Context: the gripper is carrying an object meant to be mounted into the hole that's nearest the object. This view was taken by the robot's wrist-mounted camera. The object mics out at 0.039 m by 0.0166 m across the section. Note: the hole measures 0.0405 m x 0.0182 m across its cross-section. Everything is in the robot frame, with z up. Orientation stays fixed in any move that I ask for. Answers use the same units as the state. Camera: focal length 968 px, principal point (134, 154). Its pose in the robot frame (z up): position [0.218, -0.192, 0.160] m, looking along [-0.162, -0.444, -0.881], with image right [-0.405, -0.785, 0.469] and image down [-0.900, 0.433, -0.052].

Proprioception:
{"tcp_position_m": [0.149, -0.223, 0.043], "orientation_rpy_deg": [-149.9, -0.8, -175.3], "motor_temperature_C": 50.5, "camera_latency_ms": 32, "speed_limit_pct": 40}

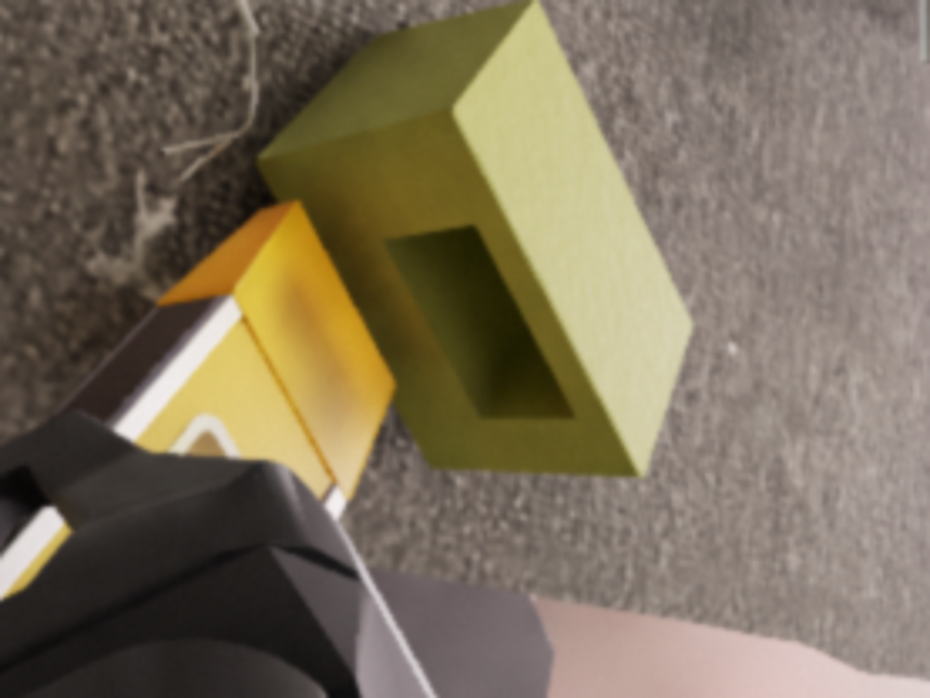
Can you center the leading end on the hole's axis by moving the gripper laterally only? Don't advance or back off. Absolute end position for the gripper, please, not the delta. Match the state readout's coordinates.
[0.134, -0.230, 0.060]
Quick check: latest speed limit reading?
40%
